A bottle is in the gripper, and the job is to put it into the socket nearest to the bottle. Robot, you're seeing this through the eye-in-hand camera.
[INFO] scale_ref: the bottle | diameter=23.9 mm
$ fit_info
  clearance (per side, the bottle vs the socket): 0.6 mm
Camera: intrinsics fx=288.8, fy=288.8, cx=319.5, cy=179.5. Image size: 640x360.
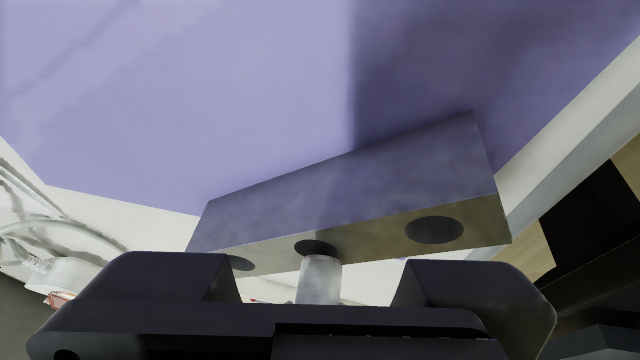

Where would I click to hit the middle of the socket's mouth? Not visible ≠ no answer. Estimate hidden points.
(315, 250)
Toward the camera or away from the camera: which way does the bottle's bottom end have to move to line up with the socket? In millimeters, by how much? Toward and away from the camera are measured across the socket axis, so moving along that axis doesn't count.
toward, 8.1 mm
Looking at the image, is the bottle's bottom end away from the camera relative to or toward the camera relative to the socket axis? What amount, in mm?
away, 8.1 mm
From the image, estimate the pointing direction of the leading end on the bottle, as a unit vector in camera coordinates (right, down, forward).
[0.13, -0.83, 0.54]
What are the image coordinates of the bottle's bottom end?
(322, 260)
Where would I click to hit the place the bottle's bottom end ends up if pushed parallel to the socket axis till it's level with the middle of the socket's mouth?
(322, 257)
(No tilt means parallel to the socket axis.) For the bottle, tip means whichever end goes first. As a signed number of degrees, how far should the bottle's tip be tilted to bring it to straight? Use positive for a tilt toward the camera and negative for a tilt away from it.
-6°
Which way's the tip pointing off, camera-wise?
Toward the camera.
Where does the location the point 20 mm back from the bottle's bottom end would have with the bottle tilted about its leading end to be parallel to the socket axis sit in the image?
(317, 295)
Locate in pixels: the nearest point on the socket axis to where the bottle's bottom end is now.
(315, 253)
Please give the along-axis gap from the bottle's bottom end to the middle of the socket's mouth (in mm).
1.8 mm
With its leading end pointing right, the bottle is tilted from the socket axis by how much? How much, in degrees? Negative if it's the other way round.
-1
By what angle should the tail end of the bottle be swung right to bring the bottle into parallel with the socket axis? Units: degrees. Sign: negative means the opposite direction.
-1
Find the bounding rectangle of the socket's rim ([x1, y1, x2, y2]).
[293, 239, 337, 260]
